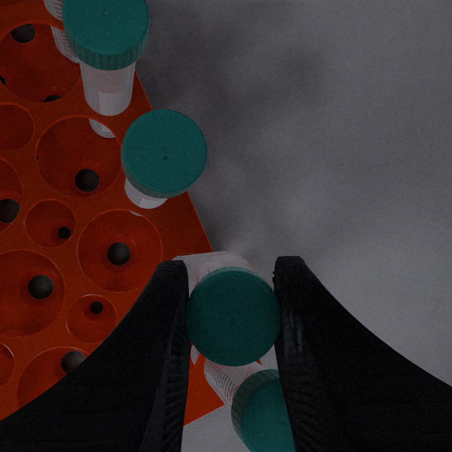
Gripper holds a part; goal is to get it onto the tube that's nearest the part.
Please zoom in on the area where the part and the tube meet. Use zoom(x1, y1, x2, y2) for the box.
zoom(130, 220, 350, 440)
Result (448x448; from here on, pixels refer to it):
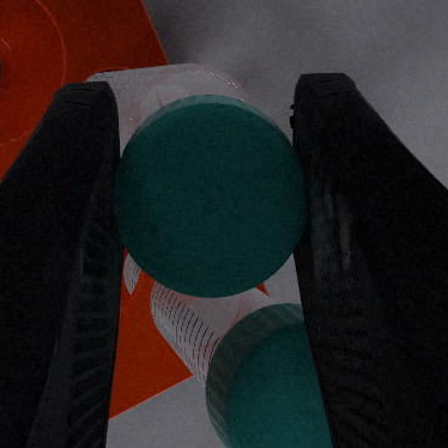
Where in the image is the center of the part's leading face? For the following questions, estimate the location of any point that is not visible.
x=208, y=186
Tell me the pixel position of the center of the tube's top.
x=192, y=131
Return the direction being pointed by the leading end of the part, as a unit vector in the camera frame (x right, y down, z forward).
[-0.01, 0.01, 1.00]
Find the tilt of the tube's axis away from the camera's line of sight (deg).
12°
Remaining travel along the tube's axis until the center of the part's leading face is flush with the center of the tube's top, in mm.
Can't tell exactly from nearly end-on: about 0 to 7 mm. A look from the side would help.
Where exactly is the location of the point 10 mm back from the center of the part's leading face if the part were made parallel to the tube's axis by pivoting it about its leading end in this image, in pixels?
x=229, y=194
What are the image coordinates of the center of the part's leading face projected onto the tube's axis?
x=201, y=132
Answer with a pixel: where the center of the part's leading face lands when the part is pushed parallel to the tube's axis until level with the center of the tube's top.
x=198, y=182
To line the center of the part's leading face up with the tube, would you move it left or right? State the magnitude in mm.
Left, 0.8 mm
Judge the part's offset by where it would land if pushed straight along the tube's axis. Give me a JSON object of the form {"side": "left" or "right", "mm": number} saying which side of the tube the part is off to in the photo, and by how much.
{"side": "right", "mm": 0.8}
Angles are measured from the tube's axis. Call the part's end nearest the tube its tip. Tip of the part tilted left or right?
Right
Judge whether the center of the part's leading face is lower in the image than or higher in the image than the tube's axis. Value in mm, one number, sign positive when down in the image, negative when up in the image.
6.2
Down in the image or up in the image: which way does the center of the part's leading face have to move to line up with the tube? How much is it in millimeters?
Up, 6.2 mm
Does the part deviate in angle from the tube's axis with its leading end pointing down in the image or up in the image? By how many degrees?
Up, 4°
